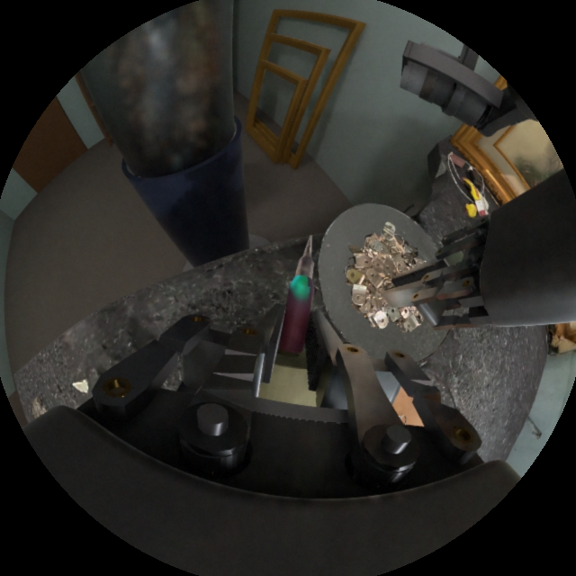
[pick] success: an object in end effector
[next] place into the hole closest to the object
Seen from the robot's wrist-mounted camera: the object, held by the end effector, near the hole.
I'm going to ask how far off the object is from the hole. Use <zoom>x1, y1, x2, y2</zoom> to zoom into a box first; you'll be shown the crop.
<zoom>240, 260, 390, 410</zoom>
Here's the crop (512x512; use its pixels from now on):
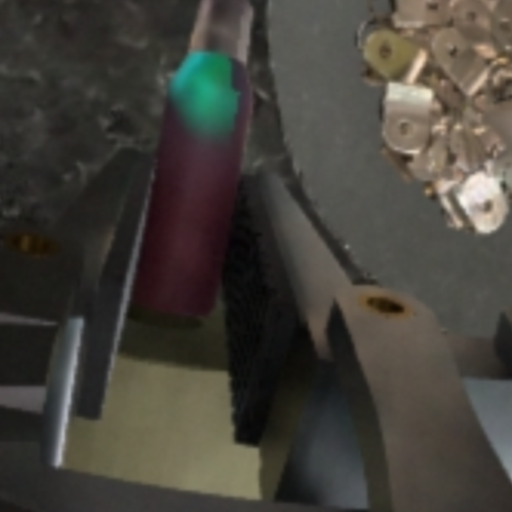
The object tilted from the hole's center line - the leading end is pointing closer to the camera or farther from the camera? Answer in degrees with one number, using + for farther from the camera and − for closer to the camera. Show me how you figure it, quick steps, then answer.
If it were straight, the object would be seen about 77° from end-on
It's seen about 83° from end-on
Its rear end leans 83 - 77 = 6° farther from the camera, so its leading end points closer to the camera
Answer: -6
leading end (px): (170, 308)
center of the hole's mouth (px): (157, 315)
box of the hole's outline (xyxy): [112, 302, 203, 329]
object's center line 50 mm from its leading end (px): (215, 65)
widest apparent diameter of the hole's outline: 92 px
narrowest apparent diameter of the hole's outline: 21 px
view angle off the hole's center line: 76°
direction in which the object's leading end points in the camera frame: [-0.18, 0.97, -0.18]
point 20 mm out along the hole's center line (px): (175, 225)
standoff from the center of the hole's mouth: 4.7 mm
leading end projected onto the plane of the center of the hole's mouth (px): (166, 330)
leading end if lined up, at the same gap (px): (162, 294)
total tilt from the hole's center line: 6°
